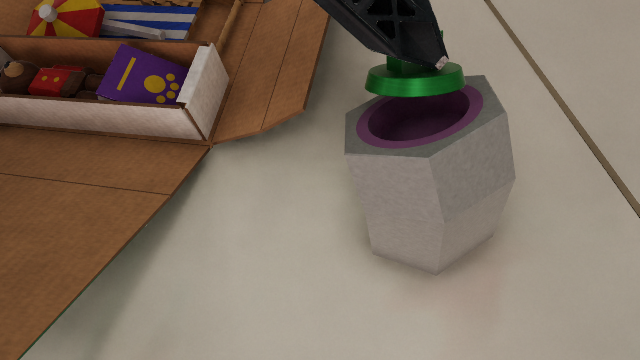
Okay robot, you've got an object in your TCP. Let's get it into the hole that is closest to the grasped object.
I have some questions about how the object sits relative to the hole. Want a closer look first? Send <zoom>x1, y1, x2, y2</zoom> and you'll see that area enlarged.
<zoom>340, 0, 530, 190</zoom>
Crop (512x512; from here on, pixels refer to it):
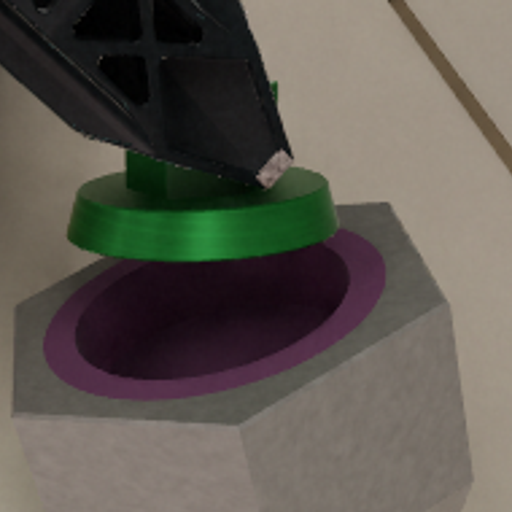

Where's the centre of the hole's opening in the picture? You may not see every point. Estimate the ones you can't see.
(207, 303)

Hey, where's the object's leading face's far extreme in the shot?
(187, 204)

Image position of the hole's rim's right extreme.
(347, 266)

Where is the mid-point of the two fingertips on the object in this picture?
(260, 164)

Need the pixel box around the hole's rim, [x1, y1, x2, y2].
[74, 236, 349, 380]

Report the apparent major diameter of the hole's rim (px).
282 px

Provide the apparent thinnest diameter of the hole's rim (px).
128 px

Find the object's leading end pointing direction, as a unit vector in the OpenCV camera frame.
[0.07, 0.92, 0.40]

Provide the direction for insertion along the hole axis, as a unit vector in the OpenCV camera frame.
[0.32, 0.79, 0.52]

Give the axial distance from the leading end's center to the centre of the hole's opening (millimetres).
10 mm

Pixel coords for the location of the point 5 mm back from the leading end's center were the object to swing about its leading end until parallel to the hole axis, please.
(192, 202)

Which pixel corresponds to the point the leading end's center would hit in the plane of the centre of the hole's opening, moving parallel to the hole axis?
(213, 285)

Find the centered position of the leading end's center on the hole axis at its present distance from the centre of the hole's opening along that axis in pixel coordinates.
(194, 248)

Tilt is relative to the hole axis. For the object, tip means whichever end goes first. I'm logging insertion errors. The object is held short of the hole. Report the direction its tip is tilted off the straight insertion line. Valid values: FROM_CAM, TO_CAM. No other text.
TO_CAM

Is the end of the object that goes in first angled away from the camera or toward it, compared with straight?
toward

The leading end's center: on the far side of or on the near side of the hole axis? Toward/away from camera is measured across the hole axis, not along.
far side

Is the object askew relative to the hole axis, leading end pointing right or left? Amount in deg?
left, 13.4°
